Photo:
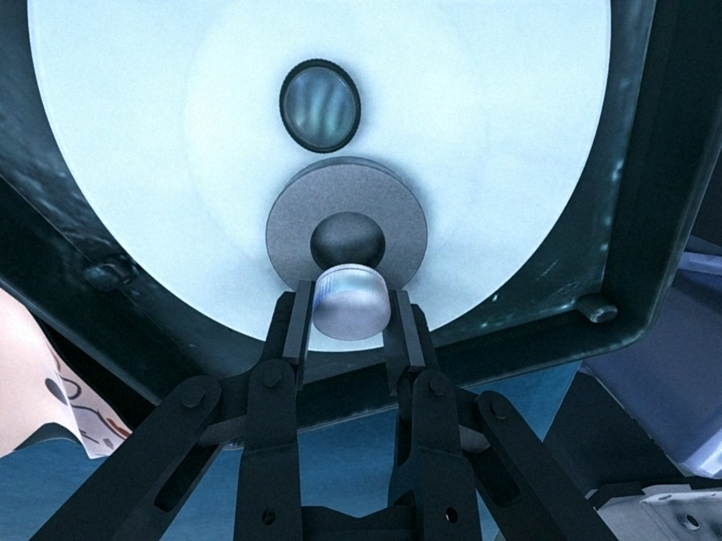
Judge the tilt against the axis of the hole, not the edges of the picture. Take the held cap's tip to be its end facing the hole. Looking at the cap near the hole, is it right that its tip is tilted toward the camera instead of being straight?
Yes
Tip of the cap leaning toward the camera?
Yes
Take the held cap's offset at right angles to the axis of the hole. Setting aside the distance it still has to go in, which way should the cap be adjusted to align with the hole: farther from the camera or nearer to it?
Nearer
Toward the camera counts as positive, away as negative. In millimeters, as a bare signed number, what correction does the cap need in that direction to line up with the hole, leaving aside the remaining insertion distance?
14.1
